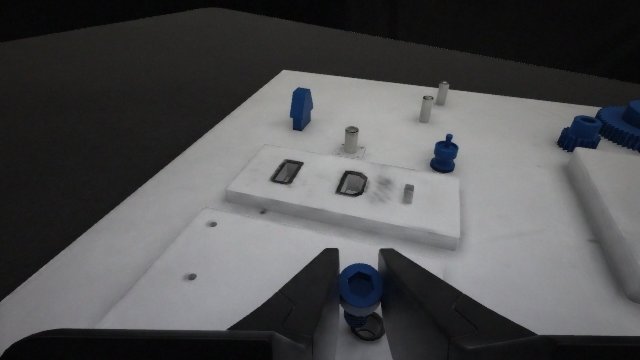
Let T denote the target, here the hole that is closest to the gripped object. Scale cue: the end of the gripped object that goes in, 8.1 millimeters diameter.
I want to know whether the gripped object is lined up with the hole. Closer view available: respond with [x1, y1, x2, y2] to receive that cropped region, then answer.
[290, 210, 440, 360]
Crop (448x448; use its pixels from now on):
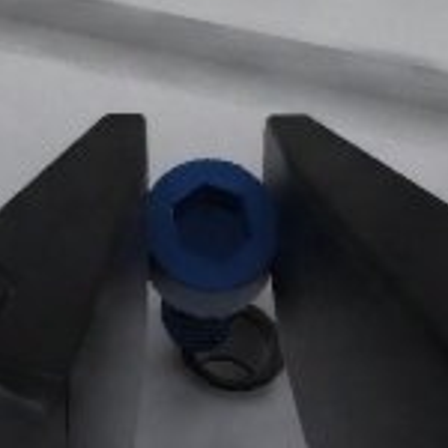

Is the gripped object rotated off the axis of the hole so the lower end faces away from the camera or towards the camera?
Away

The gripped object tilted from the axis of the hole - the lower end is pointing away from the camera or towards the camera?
Away
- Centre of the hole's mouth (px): [230, 344]
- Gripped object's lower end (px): [197, 314]
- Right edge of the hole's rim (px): [269, 351]
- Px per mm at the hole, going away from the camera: 7.8
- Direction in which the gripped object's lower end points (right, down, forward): [0.03, 0.60, 0.80]
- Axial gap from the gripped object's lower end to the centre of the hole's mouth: 4.4 mm
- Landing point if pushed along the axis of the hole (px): [194, 338]
